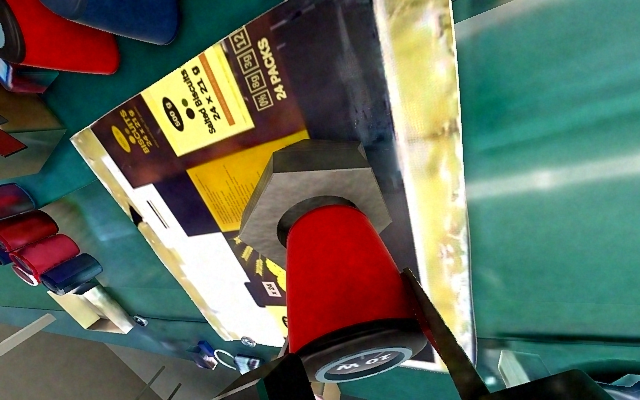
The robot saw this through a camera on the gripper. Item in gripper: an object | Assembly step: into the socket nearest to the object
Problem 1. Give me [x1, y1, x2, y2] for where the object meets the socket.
[210, 120, 490, 400]
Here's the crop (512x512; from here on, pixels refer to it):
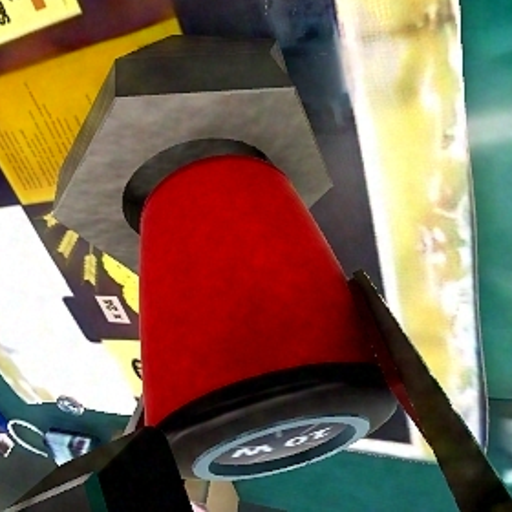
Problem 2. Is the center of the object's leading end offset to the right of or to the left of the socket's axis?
right
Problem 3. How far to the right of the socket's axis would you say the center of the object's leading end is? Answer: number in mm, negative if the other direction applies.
+6.1
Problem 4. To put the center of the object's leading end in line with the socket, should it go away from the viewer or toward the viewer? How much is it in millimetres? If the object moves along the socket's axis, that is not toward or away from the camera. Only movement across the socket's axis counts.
toward, 1.2 mm
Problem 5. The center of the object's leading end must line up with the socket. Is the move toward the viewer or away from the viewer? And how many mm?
toward, 1.2 mm
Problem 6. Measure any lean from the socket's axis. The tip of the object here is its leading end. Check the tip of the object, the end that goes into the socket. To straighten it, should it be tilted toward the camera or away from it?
Toward the camera
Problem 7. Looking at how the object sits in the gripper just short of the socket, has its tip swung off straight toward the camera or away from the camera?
Its tip has swung 3° away from the camera.
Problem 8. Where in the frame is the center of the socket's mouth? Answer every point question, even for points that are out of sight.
(202, 200)
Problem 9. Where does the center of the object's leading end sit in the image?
(218, 214)
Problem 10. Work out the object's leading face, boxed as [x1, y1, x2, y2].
[140, 153, 293, 262]
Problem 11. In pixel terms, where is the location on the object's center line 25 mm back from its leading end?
(230, 258)
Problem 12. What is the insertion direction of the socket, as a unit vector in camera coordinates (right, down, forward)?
[-0.18, -0.63, 0.75]
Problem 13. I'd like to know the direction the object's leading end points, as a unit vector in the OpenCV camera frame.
[-0.16, -0.59, 0.79]
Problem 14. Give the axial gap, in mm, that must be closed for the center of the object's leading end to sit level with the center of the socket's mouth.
10.0 mm
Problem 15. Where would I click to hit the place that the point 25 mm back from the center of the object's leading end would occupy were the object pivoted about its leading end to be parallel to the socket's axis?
(231, 260)
